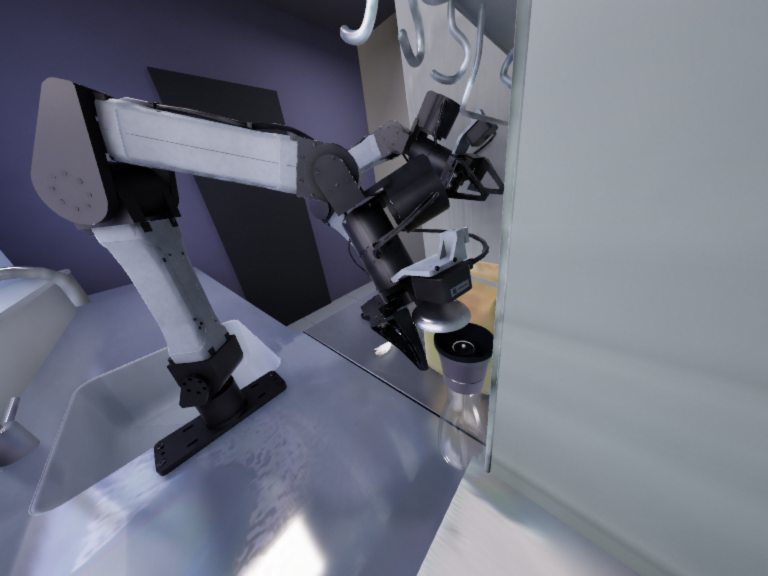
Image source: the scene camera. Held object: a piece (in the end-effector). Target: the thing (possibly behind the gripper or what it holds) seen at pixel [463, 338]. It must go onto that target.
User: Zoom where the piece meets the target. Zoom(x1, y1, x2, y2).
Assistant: zoom(330, 240, 530, 440)
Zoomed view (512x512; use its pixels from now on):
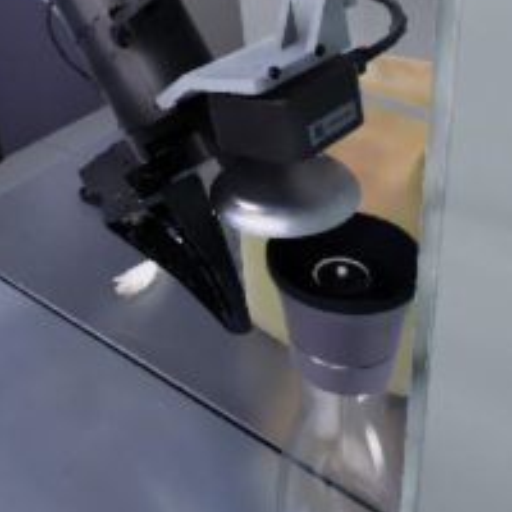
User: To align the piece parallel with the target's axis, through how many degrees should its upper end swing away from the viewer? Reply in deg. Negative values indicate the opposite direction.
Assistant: 1
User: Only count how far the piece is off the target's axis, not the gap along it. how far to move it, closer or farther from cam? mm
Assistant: closer, 15.6 mm
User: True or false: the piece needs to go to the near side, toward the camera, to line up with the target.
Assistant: True
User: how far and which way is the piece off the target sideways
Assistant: 23.5 mm left
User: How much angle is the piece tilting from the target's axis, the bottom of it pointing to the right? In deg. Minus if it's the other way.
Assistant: 1
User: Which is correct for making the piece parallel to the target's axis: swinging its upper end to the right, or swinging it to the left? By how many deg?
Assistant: Right, 1°
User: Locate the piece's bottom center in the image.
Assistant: [282, 193]
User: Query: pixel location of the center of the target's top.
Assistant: [342, 251]
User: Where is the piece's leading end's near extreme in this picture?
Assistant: [279, 238]
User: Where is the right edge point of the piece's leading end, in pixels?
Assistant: [361, 193]
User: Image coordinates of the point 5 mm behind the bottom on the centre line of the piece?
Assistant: [282, 183]
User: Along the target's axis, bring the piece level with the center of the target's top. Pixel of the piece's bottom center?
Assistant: [284, 227]
